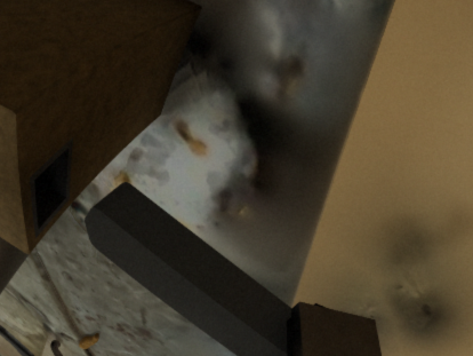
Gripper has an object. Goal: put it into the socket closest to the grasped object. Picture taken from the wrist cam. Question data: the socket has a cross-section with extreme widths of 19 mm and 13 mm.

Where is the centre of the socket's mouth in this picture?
[52, 189]
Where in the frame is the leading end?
[99, 207]
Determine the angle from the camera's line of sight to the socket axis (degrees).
65°
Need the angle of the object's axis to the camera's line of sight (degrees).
67°
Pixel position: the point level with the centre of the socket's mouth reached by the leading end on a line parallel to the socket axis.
[70, 190]
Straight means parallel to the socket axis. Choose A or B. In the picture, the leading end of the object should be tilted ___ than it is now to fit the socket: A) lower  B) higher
A
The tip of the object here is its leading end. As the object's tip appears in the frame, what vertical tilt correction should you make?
Tip tilted down
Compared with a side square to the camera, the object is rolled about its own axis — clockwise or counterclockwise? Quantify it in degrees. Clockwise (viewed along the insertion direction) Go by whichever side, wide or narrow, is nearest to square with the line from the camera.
clockwise, 31°
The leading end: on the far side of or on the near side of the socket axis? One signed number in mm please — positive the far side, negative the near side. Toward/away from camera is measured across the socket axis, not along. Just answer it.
11
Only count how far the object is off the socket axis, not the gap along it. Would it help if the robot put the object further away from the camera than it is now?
No
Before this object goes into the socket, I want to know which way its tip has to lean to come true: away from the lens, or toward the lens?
Toward the lens
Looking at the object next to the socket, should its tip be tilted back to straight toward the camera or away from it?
Its tip should be tilted back toward the camera.
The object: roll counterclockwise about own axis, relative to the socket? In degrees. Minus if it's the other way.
1
